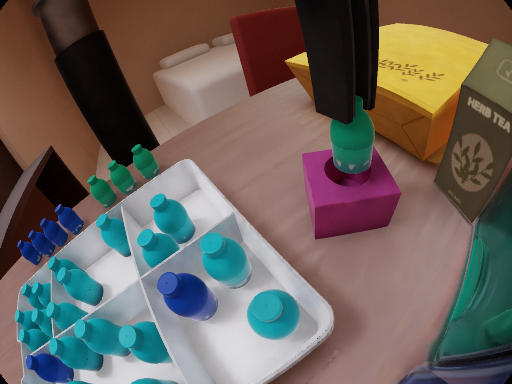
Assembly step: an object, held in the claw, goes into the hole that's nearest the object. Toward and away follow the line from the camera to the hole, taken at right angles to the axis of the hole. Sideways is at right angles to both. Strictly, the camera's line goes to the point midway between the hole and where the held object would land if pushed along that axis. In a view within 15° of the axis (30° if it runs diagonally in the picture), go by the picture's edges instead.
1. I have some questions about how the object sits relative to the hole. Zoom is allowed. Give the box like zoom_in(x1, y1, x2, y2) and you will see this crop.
zoom_in(310, 100, 420, 210)
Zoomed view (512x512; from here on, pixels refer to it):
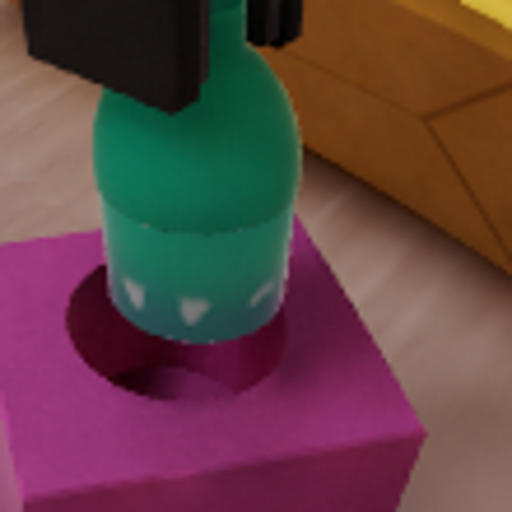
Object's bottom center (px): (196, 289)
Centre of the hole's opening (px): (177, 319)
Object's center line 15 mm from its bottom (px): (197, 191)
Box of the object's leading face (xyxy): [108, 237, 283, 347]
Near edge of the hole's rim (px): (167, 401)
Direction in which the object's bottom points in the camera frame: [0.26, 0.71, 0.66]
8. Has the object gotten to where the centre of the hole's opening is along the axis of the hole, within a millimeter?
No
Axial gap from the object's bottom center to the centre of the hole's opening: 7.8 mm
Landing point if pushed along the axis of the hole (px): (191, 332)
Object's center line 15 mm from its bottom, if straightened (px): (204, 194)
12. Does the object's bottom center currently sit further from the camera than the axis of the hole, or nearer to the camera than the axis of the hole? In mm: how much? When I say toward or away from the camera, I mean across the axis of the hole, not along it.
2.3 mm nearer
